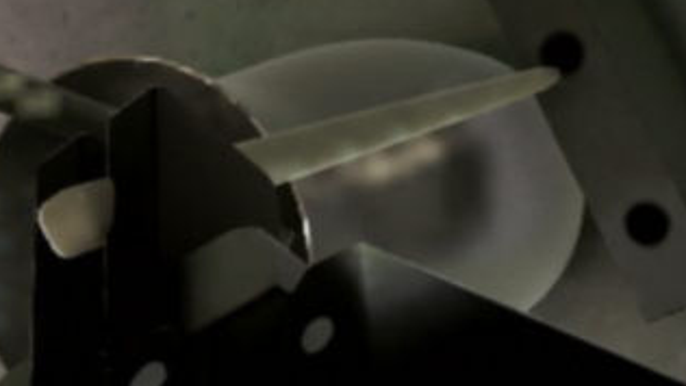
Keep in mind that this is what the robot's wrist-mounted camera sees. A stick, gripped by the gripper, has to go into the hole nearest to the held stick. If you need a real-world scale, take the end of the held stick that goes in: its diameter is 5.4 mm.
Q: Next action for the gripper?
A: Tilt the stick's tail end 3° toward the top of the picture and 7° to the far side, pivoting on its leading end. Shift the stick 5 mm toward the top of the picture. Then guide it straight in.
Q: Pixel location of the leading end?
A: (555, 74)
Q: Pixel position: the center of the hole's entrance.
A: (561, 53)
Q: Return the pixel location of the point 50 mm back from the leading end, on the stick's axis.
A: (502, 90)
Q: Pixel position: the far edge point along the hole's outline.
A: (541, 55)
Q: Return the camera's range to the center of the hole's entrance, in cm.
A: 36.9 cm
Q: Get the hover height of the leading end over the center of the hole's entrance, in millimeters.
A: 2 mm
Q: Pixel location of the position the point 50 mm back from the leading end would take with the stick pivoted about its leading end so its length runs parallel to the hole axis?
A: (473, 81)
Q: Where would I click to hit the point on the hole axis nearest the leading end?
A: (558, 53)
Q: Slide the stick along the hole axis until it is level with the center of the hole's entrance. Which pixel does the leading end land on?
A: (558, 73)
